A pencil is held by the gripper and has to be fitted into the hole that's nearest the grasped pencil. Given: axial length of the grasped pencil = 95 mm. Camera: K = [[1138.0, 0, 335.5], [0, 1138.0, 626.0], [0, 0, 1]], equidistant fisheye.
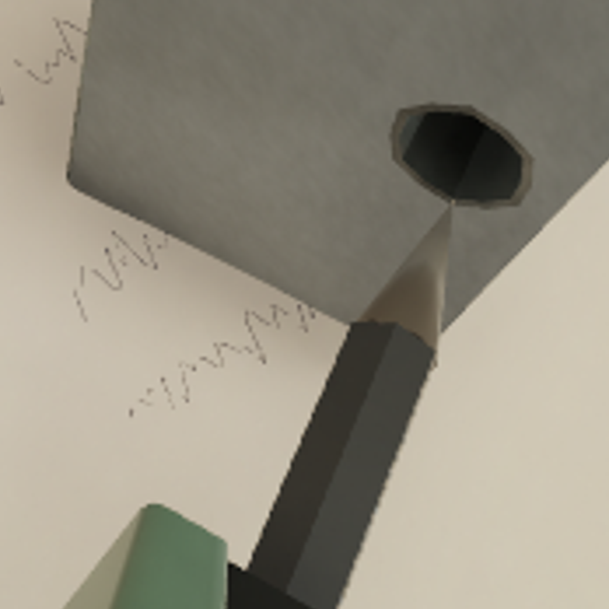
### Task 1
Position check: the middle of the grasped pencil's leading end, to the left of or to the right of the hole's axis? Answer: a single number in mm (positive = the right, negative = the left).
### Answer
0.9
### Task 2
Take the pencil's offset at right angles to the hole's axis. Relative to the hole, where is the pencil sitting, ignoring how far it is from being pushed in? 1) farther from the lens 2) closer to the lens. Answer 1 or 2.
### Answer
1
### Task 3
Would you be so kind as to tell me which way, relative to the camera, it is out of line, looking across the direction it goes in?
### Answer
Away from the camera
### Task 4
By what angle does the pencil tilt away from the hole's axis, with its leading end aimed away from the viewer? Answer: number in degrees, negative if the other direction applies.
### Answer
3
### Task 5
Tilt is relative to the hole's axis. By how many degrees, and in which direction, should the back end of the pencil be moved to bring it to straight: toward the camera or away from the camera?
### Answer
3°, away from the camera
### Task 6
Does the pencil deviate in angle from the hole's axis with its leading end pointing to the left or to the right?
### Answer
Left
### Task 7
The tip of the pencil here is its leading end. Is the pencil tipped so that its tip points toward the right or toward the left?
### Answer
Its tip points toward the left.
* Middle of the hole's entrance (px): (460, 158)
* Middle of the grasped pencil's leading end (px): (453, 200)
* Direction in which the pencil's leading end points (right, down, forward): [0.34, -0.89, 0.31]
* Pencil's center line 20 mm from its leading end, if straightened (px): (355, 409)
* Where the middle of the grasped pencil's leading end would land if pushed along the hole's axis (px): (466, 174)
